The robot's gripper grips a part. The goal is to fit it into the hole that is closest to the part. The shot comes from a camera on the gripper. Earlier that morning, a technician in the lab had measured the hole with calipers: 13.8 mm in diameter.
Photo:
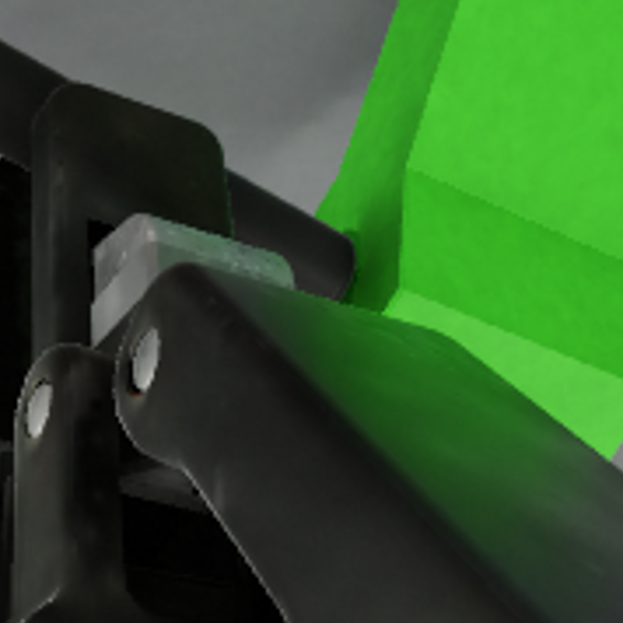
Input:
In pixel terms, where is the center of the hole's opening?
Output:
(333, 279)
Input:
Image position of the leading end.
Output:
(335, 284)
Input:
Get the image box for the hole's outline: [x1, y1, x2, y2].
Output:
[305, 228, 362, 331]
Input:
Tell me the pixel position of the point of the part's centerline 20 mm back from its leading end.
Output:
(198, 208)
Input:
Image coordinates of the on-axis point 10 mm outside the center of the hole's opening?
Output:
(265, 251)
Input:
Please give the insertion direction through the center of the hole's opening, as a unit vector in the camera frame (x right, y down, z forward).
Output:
[0.89, 0.39, 0.25]
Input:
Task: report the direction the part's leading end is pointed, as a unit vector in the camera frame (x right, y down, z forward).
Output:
[0.85, 0.49, 0.20]
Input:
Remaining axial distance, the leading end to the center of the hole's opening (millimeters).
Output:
2.3 mm
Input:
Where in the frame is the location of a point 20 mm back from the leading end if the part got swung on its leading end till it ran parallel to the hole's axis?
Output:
(192, 226)
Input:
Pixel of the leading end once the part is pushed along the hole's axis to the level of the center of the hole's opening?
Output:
(351, 290)
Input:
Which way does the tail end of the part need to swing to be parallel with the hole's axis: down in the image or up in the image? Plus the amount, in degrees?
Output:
7° down
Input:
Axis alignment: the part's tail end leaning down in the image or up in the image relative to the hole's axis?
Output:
up
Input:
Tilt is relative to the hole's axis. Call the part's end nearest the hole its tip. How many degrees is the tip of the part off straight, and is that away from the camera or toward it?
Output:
2°, toward the camera
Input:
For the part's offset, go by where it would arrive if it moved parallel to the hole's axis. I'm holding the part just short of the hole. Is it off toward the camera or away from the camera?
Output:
It's off toward the camera.
